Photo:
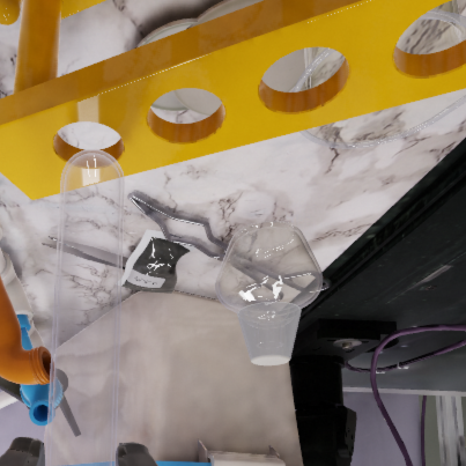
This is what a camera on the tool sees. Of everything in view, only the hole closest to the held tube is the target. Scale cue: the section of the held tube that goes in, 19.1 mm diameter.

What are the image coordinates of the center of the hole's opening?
[88, 146]

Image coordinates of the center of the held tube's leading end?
[94, 154]

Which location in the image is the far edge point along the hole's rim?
[87, 168]

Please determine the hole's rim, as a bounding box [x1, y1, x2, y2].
[53, 122, 123, 167]

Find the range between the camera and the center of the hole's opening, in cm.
17.9 cm

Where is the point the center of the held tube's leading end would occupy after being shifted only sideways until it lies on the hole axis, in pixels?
[88, 159]

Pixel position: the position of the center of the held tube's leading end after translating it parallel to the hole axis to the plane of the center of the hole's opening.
[94, 141]

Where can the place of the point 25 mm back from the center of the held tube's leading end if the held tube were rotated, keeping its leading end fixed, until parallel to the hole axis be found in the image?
[90, 228]

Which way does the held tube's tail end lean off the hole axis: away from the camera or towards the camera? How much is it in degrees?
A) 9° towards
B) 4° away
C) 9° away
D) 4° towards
B

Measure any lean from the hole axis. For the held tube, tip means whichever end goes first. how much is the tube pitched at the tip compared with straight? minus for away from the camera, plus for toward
+4°

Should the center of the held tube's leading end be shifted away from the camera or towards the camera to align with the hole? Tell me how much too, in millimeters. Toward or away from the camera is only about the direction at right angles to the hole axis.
2.9 mm away

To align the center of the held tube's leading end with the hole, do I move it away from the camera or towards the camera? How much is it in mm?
2.9 mm away
